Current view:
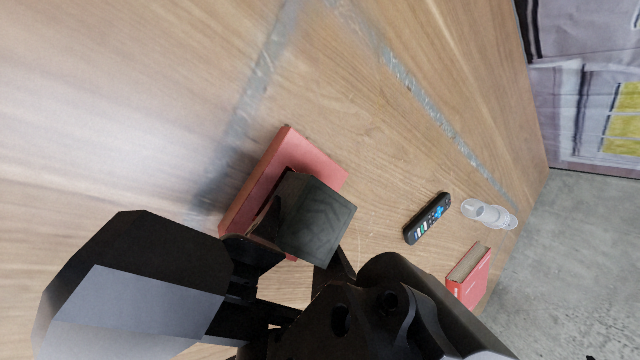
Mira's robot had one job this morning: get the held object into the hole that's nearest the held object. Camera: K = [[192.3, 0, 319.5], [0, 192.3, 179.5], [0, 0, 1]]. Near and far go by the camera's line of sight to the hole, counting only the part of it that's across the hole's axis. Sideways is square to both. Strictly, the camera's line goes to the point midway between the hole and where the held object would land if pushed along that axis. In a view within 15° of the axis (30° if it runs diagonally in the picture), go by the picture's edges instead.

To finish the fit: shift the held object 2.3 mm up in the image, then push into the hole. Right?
Not yet. Tilt the held object's back end 5° down in the image and 9° away from the camera, pivoting on its leading end. Turn it 2° counterclockwise, as seen from its back end. Then make that move, and push it straight in.
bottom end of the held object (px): [293, 208]
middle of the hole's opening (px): [292, 204]
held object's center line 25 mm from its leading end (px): [304, 215]
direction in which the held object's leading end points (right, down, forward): [-0.48, -0.09, 0.87]
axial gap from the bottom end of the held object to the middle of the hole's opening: 7.7 mm
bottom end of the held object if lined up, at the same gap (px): [295, 207]
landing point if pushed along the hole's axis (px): [290, 206]
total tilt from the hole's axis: 10°
